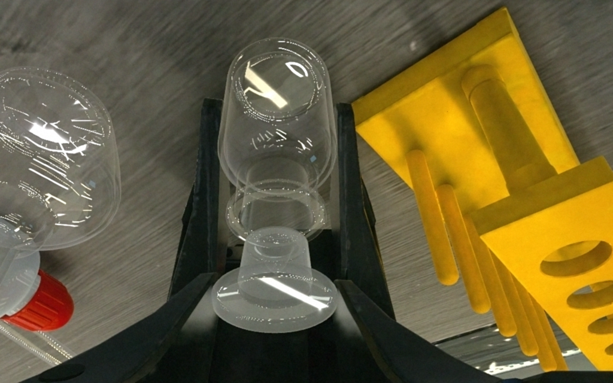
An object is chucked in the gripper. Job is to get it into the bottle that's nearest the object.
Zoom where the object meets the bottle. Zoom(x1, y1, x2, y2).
zoom(150, 170, 340, 360)
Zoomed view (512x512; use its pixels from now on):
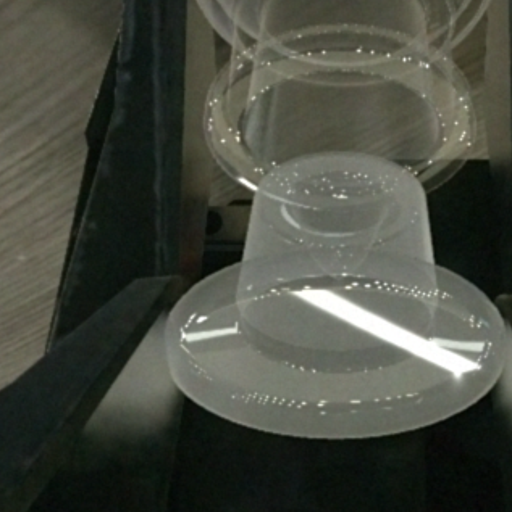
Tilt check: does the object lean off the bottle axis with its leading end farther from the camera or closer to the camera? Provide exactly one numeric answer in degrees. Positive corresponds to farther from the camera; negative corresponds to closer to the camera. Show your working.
Leading end at (340, 203)
20 mm back along its center line: (336, 348)
If it were straight, that would be at (338, 348)
The difference has a component of 0.2 px closer to the camera
At about 4.26 px/mm, that's 0.2 / 4.26 = 0.0 mm
Its back end leans asin(0.0 / 20) = 0° that way
Answer: 0
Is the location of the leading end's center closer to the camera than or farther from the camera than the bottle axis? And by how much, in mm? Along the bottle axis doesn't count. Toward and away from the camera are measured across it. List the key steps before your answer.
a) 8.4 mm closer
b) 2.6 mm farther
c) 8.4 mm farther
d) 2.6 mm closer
Leading end at (340, 203), bottle at (340, 137)
Gap along the axis ≈ 3.8 mm
Pushed straight in, it lands at (340, 178)
Its miss has a component of 40.5 px farther from the camera
Scale that way ≈ 4.85 px/mm
Offset = 40.5 / 4.85 = 8.4 mm
Answer: c
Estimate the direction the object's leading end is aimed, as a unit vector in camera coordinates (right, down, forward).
[-0.02, -0.74, 0.67]
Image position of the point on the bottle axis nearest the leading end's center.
(340, 162)
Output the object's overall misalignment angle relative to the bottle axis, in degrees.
1 deg
